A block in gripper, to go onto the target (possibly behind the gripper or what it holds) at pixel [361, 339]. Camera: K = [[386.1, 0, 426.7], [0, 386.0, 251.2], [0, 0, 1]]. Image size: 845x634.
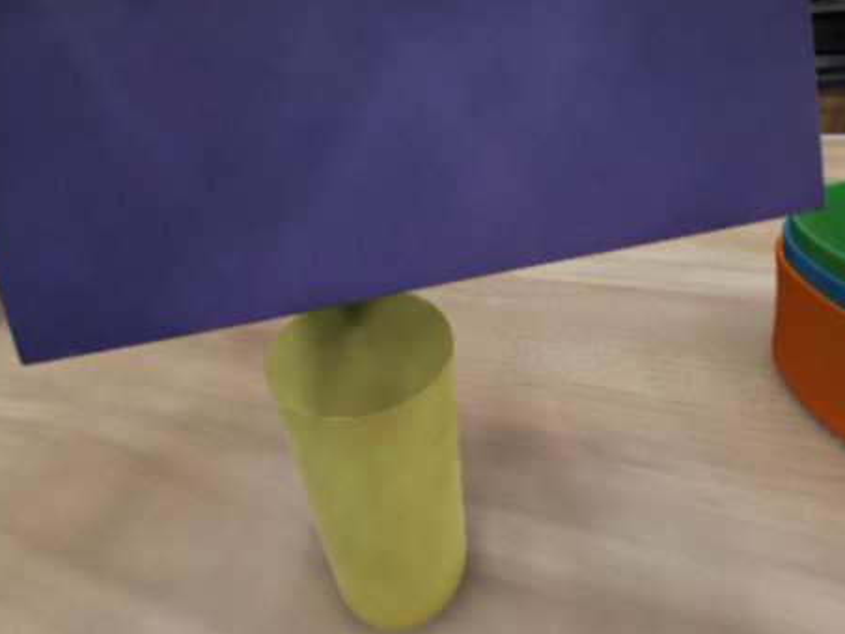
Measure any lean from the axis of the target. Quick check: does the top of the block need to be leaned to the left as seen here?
No.
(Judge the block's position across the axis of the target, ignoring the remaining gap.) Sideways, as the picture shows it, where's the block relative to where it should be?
Too far right
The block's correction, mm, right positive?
-14.7 mm
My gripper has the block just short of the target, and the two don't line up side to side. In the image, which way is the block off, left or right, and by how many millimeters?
Right, 14.7 mm
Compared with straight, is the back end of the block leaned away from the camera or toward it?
Away from the camera
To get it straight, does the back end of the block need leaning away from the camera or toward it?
Toward the camera
